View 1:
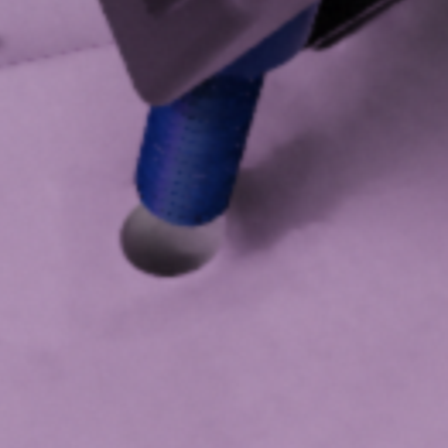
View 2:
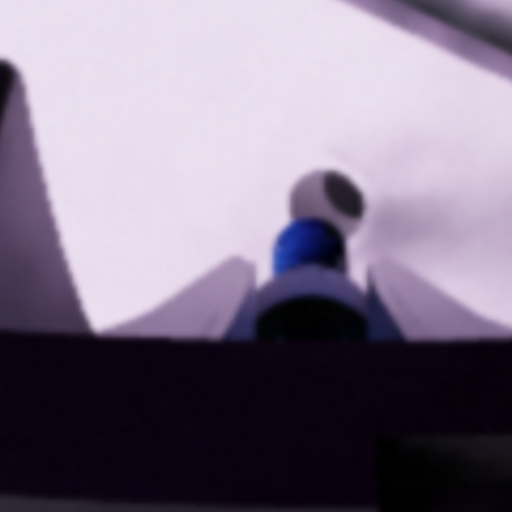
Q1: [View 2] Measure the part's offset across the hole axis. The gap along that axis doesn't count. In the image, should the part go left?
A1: Yes
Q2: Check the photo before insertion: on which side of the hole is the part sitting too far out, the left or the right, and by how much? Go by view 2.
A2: The right, 0.7 mm
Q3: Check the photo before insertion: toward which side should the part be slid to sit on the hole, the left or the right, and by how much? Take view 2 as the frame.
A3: The left, 0.7 mm
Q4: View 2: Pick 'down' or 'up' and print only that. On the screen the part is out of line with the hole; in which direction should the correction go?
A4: up
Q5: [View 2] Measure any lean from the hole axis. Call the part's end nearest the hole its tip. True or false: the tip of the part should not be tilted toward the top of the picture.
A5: True
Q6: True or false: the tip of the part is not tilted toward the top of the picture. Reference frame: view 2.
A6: False
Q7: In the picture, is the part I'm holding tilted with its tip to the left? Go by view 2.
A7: Yes
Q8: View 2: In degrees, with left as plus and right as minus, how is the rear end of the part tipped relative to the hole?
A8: -17°
